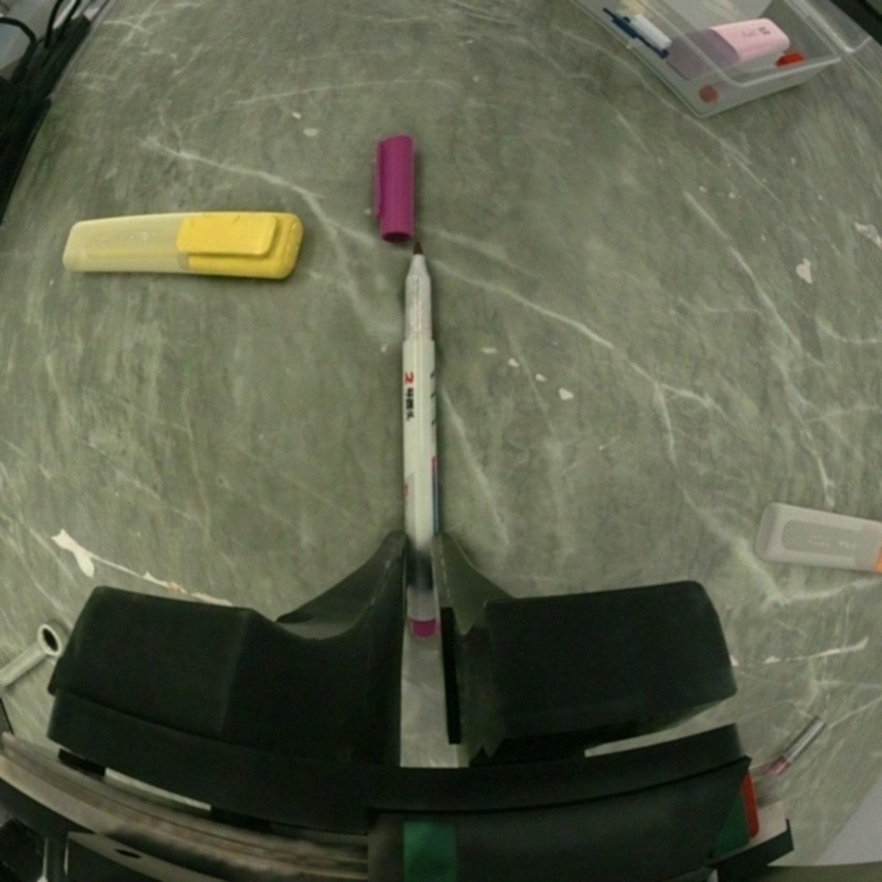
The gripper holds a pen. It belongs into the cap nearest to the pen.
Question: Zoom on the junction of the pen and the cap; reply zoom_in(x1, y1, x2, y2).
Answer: zoom_in(360, 200, 490, 330)
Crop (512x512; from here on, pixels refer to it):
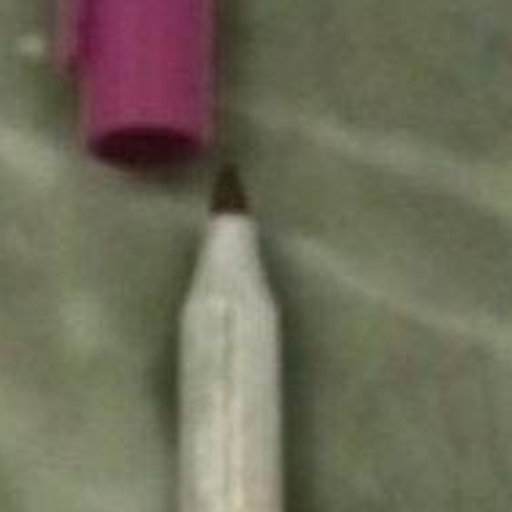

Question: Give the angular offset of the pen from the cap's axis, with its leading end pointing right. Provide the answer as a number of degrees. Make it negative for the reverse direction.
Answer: 1

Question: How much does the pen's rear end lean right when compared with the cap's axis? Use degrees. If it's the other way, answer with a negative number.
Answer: -1

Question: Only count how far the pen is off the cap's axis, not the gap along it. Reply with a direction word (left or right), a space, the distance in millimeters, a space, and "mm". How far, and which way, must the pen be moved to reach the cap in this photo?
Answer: left 7 mm

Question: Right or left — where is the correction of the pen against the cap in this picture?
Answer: Left

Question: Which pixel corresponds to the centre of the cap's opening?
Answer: (145, 148)

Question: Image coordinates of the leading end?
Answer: (229, 164)

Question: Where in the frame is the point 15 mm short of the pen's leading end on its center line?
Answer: (229, 326)

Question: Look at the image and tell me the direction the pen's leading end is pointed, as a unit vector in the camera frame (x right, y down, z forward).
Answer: [-0.01, -1.00, -0.06]

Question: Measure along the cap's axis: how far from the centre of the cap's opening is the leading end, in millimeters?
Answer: 2 mm

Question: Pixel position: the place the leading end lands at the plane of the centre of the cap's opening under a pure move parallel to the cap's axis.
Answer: (228, 145)

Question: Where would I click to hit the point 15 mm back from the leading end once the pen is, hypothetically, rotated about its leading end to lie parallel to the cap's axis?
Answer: (231, 326)

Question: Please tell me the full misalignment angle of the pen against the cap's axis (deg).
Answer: 1
